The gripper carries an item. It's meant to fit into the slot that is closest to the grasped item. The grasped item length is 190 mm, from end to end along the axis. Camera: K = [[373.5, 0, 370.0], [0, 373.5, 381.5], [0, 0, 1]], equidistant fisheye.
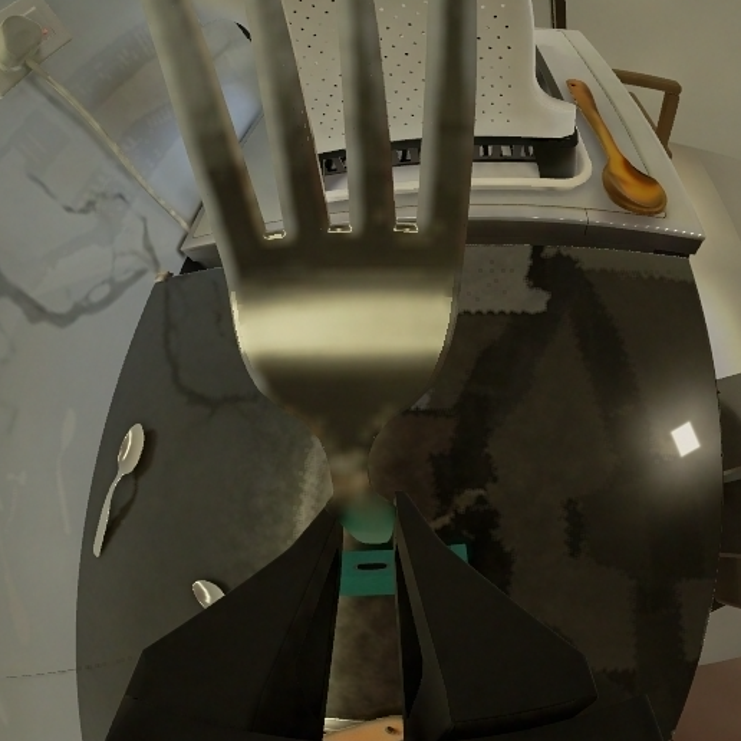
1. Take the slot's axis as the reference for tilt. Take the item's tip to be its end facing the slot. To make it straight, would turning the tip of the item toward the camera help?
Yes
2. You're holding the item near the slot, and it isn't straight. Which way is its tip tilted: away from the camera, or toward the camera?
away
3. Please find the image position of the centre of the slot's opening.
(371, 566)
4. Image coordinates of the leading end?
(374, 542)
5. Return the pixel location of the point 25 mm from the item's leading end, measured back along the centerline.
(372, 534)
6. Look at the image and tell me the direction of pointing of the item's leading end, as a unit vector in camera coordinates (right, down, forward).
[0.05, 0.52, 0.85]
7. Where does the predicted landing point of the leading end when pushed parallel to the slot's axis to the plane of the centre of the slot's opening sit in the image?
(381, 566)
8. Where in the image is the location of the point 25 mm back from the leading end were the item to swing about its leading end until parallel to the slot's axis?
(368, 517)
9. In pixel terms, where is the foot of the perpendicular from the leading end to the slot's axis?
(363, 542)
